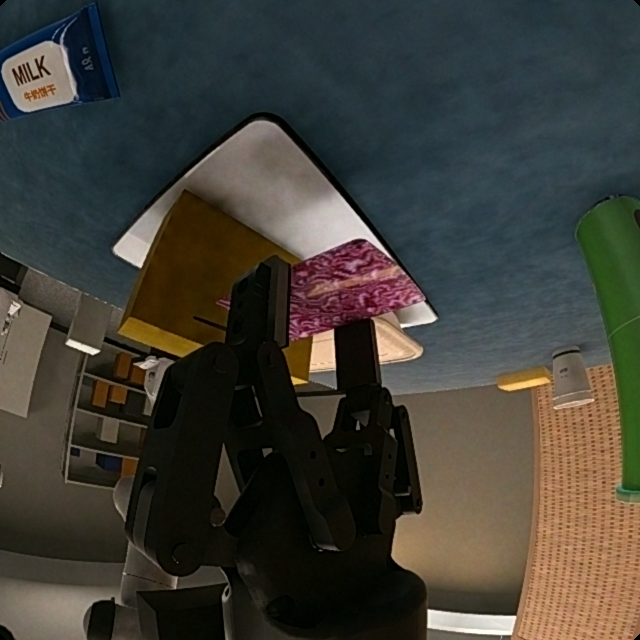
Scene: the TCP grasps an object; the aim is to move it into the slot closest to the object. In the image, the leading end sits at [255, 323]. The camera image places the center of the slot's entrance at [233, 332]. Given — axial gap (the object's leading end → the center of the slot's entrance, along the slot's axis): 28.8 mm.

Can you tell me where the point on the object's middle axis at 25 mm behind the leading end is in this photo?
[287, 311]
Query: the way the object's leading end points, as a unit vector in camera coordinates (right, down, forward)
[-0.77, 0.24, 0.59]
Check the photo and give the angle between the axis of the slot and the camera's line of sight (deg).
33
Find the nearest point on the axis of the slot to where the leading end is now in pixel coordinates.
[259, 321]
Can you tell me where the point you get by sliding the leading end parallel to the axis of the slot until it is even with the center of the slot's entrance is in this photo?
[230, 333]
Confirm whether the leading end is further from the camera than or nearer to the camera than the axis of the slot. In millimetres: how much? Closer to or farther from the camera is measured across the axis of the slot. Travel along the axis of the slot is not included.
2.9 mm nearer
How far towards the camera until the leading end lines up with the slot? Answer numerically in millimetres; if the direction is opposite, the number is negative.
-2.9
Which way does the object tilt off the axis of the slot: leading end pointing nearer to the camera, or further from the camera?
nearer
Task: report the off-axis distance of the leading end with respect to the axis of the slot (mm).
2.9
